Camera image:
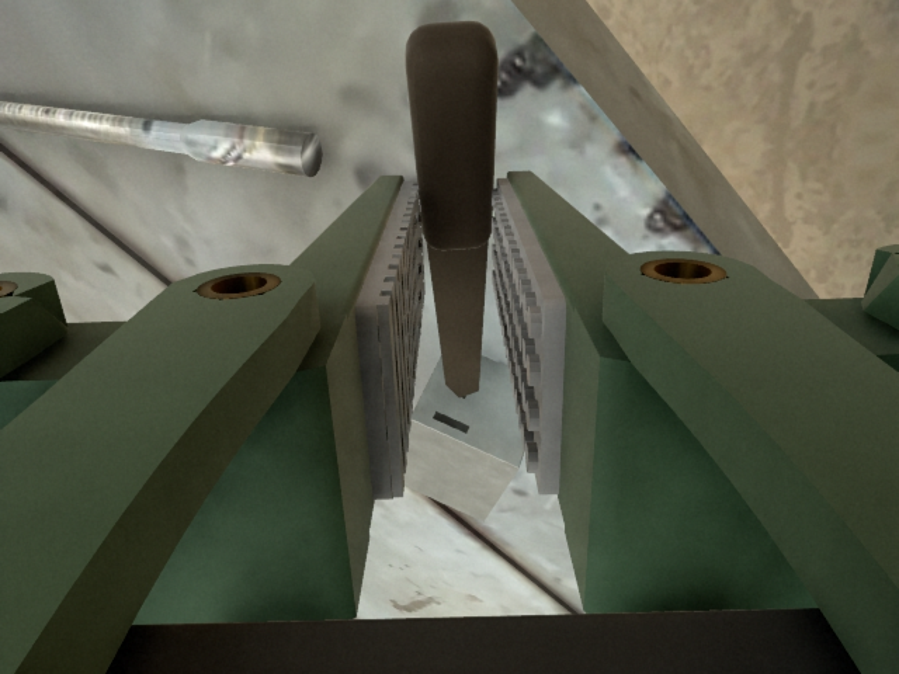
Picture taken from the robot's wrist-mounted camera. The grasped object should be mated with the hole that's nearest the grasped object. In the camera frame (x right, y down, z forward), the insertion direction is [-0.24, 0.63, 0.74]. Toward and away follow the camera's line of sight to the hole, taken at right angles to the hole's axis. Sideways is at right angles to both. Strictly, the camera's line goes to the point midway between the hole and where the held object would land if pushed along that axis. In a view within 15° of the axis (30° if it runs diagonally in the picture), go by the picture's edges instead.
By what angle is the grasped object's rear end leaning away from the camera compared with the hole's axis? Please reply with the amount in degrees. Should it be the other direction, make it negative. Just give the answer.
-15

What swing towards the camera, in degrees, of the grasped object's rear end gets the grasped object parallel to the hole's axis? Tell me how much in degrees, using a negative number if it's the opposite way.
-15

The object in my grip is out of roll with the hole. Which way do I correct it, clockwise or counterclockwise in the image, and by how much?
Clockwise, by 25°.

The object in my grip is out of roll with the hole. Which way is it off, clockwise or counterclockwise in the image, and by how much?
Counterclockwise, by 25°.

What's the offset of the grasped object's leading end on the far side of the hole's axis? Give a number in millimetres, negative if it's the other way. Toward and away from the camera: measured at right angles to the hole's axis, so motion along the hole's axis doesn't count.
-0.7

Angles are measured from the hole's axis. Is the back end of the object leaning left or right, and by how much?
Left, 11°

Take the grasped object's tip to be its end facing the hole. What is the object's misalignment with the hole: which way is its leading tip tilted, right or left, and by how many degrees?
Right, 11 degrees

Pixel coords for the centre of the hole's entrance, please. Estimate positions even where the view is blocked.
(451, 422)

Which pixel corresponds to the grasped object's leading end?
(461, 395)

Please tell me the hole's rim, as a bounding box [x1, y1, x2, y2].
[432, 410, 469, 433]

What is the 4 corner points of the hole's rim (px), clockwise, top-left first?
(435, 410), (469, 426), (466, 433), (432, 418)

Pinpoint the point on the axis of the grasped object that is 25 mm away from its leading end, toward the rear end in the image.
(460, 356)

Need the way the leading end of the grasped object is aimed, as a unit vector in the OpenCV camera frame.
[0.03, 0.51, 0.86]

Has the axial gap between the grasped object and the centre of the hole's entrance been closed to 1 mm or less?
no

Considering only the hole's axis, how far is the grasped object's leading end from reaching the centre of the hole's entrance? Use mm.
16.2 mm

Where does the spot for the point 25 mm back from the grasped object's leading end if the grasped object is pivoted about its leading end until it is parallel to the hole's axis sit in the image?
(484, 345)

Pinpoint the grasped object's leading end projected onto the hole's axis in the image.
(463, 394)

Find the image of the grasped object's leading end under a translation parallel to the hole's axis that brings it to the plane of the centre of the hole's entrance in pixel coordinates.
(449, 423)
